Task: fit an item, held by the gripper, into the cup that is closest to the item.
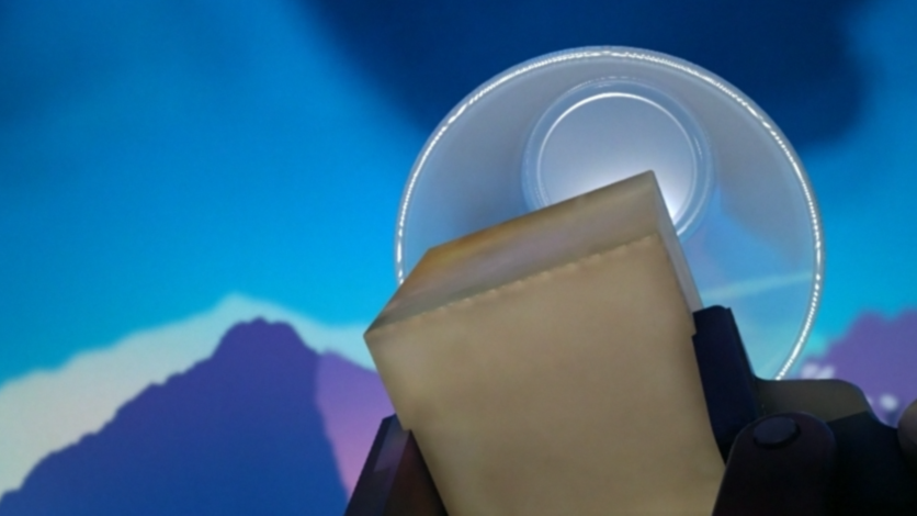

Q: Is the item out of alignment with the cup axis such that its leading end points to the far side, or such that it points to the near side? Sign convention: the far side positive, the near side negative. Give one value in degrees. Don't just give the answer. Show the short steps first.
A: If it were straight, the item would be seen about 19° from end-on
It's seen about 20° from end-on
Its tail end leans 20 - 19 = 1° to the far side, so its leading end points to the near side
So: -1
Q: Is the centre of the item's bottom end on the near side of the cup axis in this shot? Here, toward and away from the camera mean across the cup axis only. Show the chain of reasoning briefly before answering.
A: Leading end at (580, 319), cup at (601, 265)
Gap along the axis ≈ 2.6 mm
Pushed straight in, it lands at (580, 315)
Its miss has a component of 53.6 px to the far side
Scale that way ≈ 4.54 px/mm
Offset = 53.6 / 4.54 = 11.8 mm
So: no
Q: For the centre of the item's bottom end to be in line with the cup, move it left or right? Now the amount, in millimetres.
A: 2.5 mm right
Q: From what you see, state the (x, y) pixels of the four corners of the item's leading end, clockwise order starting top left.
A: (426, 248), (652, 168), (735, 392), (513, 457)
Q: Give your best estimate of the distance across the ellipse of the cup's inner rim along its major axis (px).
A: 413
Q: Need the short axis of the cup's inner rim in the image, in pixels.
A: 394
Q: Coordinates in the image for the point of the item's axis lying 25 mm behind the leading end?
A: (572, 366)
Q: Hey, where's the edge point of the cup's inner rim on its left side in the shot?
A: (403, 228)
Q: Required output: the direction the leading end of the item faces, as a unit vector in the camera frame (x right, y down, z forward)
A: [0.14, -0.22, 0.96]
